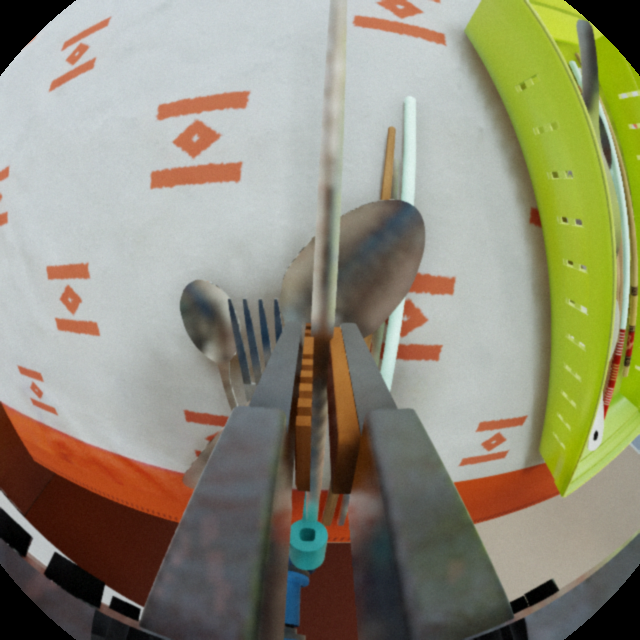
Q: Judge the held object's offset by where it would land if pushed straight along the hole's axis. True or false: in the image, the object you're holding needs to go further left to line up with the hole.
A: True

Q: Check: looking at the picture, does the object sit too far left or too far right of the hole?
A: Too far right

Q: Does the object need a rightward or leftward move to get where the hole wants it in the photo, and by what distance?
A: Leftward, 1.7 mm

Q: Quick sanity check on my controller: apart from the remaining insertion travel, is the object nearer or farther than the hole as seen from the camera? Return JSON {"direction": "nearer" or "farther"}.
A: {"direction": "farther"}

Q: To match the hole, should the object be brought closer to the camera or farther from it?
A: Closer

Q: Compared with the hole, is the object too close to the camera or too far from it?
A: Too far

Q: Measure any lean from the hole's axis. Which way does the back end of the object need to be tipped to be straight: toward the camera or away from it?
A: The back end needs to be tipped away from the camera.
